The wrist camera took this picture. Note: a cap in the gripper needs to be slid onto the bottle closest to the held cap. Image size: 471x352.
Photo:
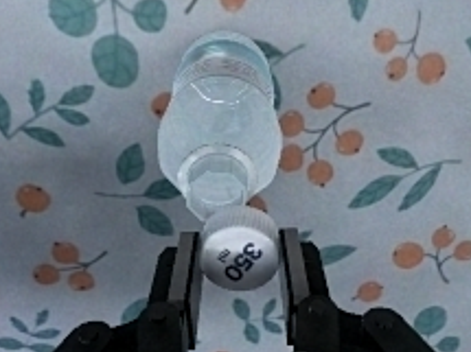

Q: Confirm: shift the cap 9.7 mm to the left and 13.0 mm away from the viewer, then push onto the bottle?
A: No. That move goes the wrong way. Swing the cap's rear end 3.3° to the right, pivoting on its leading end. Shift the cap 9.7 mm to the left and 13.0 mm toward the viewer. Then push it straight on.
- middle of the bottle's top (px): [216, 198]
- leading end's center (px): [241, 237]
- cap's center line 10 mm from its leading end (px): [239, 253]
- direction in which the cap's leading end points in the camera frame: [-0.01, -0.46, 0.89]
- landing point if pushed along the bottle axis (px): [241, 226]
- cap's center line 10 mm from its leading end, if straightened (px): [241, 253]
